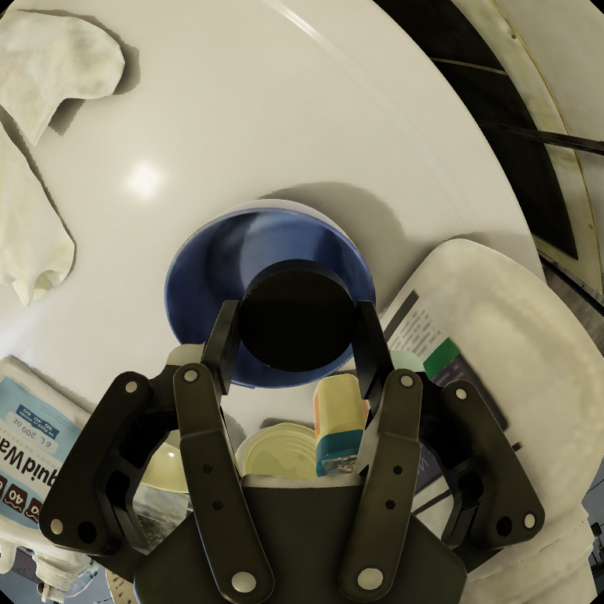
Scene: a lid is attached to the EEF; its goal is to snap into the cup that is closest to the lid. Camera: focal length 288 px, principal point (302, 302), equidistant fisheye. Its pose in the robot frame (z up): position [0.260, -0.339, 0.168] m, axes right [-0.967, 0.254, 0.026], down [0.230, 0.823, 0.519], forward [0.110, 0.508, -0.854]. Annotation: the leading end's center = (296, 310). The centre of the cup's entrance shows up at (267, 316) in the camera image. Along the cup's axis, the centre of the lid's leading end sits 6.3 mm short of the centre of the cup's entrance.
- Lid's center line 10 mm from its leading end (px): (297, 322)
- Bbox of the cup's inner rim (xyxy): [167, 212, 372, 386]
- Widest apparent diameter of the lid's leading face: 108 px
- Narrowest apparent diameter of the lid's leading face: 94 px
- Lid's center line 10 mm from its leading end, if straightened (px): (297, 323)
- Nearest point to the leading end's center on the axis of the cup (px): (266, 323)
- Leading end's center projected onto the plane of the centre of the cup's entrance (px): (296, 303)
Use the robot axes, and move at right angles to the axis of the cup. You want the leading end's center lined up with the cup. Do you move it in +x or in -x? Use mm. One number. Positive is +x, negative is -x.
15.5
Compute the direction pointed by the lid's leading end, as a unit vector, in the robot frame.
[0.03, 0.05, -1.00]
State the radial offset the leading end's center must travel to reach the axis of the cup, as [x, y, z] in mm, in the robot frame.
[15.5, 3.4, 0.0]
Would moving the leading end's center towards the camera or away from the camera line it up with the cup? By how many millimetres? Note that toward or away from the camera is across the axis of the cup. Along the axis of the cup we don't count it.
Away, 8.4 mm
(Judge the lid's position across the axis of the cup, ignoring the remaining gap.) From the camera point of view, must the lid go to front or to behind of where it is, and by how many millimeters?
To behind, 8.4 mm
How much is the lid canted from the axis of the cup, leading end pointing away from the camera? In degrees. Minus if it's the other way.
3
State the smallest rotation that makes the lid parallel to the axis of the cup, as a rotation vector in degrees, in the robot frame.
[-3, 2, 0]
